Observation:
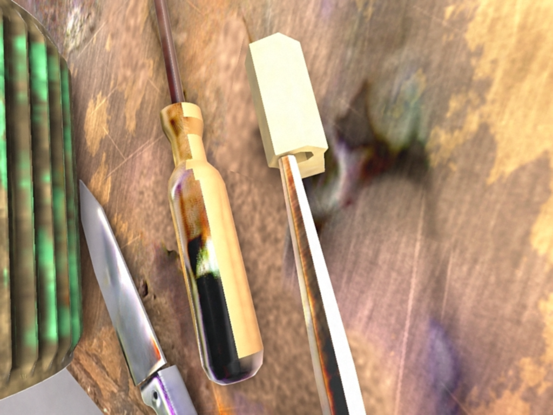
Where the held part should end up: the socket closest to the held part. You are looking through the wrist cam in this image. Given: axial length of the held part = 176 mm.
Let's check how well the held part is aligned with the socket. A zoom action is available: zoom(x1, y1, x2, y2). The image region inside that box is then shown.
zoom(220, 130, 340, 250)
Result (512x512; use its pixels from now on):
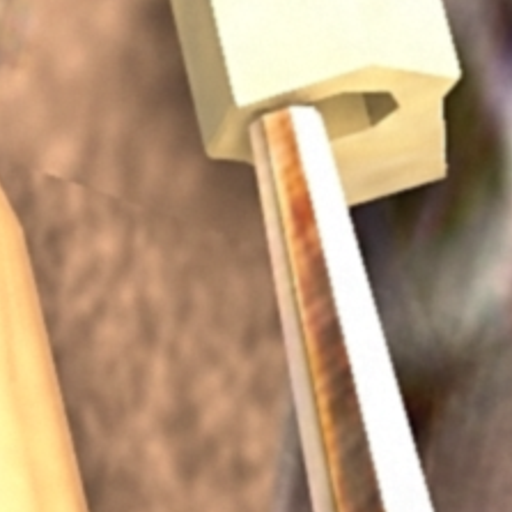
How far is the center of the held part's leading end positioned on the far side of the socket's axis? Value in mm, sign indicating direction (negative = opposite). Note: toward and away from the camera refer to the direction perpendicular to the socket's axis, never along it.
-6
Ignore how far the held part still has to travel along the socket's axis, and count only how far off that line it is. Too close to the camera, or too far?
Too close.
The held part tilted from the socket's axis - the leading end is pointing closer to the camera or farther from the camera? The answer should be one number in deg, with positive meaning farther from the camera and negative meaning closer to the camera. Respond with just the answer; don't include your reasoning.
-1
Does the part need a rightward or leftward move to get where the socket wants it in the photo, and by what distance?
Rightward, 4 mm
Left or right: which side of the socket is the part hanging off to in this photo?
left
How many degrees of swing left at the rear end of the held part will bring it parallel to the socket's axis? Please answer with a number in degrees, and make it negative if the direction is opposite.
-1
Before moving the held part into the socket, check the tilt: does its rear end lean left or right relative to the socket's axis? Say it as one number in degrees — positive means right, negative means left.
-1
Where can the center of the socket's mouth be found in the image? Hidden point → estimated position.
x=332, y=119
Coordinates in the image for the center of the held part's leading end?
x=284, y=120
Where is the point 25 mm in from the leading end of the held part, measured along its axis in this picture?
x=352, y=421
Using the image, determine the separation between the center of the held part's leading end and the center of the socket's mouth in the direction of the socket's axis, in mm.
1 mm
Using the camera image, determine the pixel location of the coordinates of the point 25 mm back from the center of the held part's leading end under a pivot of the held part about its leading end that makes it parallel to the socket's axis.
x=357, y=419
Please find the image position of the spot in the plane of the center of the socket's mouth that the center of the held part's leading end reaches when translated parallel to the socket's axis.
x=281, y=108
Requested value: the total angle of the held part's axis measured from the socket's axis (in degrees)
2 degrees
